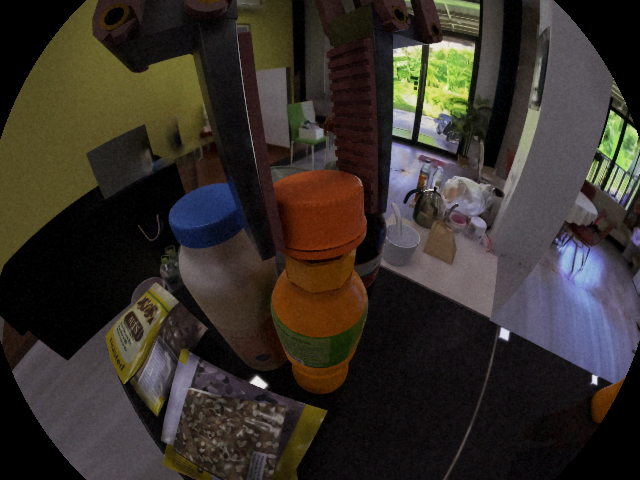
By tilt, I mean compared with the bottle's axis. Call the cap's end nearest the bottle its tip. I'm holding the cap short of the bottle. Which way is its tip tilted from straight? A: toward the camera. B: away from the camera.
A
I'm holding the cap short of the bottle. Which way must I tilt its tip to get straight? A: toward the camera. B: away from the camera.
B
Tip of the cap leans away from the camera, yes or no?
No
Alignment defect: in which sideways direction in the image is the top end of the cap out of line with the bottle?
Left
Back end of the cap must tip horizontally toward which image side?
Right
